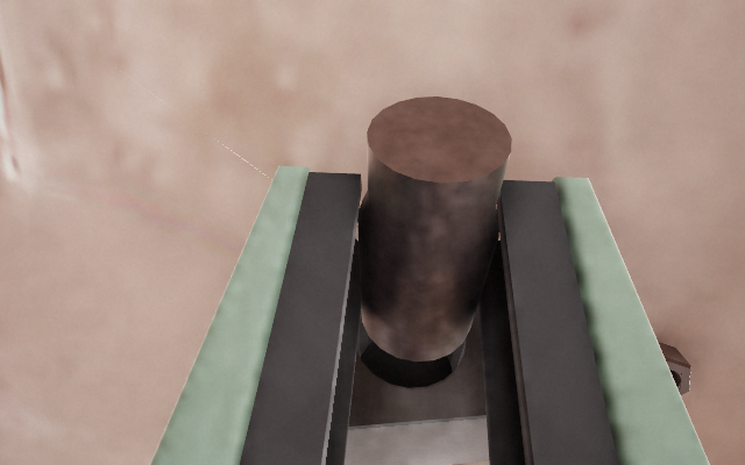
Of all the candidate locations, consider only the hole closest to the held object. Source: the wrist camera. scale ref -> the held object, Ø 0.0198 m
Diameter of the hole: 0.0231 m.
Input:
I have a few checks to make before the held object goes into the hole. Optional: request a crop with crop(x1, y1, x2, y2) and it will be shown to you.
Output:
crop(230, 25, 670, 465)
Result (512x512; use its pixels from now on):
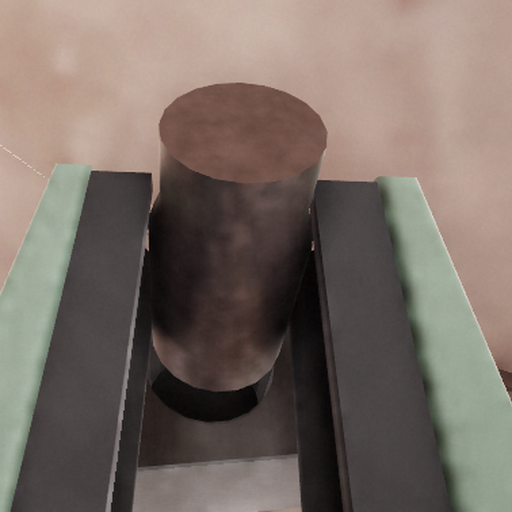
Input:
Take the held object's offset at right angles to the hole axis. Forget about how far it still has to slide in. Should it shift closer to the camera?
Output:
No
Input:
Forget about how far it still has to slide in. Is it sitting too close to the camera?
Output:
Yes
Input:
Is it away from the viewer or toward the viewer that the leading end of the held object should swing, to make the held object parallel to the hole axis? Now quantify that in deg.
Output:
away, 1°
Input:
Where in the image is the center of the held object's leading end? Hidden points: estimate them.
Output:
[216, 331]
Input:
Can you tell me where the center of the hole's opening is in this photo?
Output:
[208, 358]
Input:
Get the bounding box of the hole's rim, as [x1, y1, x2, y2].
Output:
[143, 304, 274, 422]
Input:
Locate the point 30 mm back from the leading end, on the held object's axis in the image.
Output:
[234, 186]
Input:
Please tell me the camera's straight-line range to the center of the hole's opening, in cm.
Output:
9.7 cm
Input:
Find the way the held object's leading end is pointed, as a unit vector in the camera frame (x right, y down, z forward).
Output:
[0.00, 0.67, 0.74]
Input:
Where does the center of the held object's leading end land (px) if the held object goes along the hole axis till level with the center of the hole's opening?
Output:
[210, 375]
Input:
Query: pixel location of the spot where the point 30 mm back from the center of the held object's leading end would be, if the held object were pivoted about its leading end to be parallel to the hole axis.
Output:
[235, 189]
